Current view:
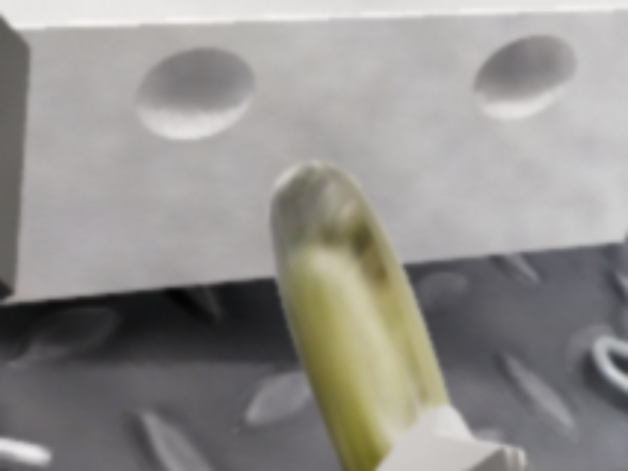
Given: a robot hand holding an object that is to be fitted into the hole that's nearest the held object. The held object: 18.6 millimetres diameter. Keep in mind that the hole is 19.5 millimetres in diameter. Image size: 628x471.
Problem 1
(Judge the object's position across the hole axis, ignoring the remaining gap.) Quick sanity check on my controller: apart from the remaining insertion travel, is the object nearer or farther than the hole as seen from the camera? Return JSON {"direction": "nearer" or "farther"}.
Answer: {"direction": "farther"}

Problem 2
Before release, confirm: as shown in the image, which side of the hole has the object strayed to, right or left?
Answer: Right

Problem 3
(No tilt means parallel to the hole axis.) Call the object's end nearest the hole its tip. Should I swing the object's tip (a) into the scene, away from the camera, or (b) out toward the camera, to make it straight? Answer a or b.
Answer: a

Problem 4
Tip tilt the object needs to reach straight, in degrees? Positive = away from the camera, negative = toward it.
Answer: +9°

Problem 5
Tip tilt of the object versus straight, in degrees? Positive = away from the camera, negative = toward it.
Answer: -9°
